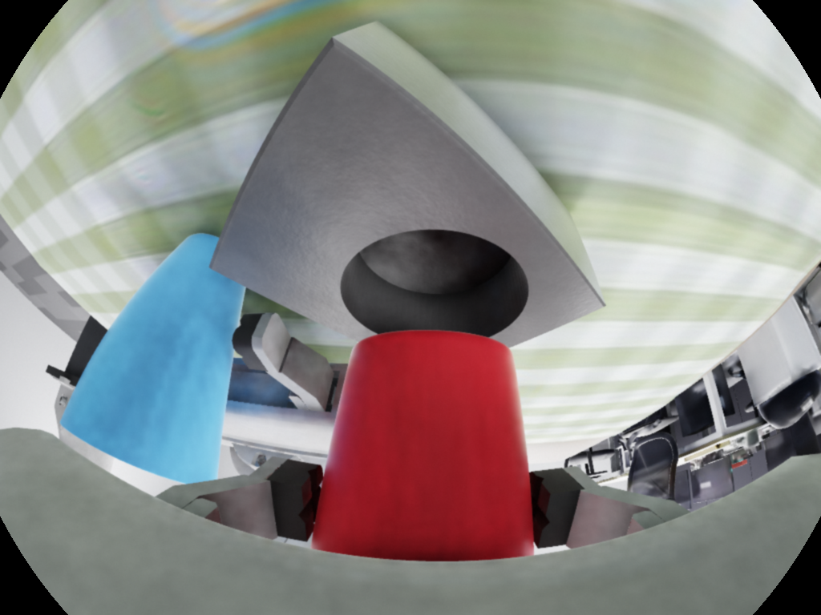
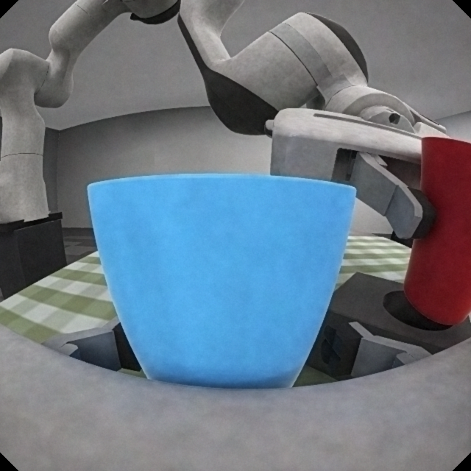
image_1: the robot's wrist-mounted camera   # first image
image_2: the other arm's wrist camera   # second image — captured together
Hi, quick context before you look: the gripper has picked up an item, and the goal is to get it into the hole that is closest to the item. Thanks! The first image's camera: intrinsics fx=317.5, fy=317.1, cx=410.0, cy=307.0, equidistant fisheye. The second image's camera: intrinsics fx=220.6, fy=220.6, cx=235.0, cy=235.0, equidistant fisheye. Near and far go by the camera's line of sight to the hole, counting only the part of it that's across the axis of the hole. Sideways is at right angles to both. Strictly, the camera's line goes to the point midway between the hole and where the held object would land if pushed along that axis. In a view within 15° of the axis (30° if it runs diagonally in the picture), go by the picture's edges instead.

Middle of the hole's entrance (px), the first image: [434, 301]
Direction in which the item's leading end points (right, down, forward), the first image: [0.05, -0.92, 0.38]

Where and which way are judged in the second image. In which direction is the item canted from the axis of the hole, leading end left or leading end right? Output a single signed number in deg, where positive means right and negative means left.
-10

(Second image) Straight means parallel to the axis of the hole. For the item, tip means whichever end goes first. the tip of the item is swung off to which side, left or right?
left
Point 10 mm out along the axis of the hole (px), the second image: [424, 293]
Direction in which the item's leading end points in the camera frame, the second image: [-0.01, 0.91, 0.41]
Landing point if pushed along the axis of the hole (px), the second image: [429, 315]
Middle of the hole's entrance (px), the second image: [419, 307]

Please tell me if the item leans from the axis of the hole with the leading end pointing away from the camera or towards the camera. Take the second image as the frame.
Away
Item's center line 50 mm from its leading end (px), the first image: [424, 522]
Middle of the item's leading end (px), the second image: [435, 298]

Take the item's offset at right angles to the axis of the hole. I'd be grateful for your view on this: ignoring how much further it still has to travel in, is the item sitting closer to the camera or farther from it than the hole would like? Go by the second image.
closer
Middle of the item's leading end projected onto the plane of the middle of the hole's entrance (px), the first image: [433, 321]
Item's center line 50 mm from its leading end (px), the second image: [467, 216]
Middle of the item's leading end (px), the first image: [432, 353]
